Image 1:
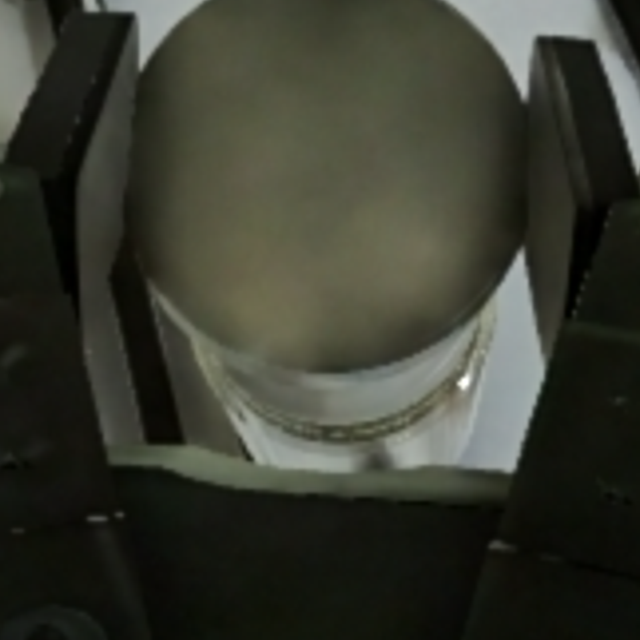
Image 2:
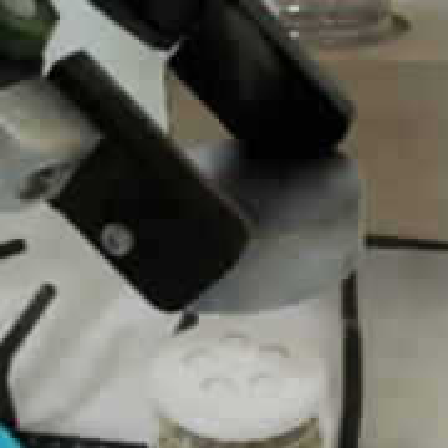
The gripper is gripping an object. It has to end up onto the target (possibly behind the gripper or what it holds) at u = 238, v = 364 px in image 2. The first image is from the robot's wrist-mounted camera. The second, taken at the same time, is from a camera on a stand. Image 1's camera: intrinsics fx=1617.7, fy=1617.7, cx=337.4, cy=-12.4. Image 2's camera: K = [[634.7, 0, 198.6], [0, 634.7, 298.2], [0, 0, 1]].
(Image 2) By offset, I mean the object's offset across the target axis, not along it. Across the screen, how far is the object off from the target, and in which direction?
1.6 mm to the right

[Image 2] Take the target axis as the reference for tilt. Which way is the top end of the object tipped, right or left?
It's tipped left.

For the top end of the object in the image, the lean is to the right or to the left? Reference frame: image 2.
left

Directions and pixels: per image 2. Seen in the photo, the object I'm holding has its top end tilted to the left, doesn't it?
Yes

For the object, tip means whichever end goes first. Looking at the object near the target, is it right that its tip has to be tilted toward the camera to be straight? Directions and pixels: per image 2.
Yes
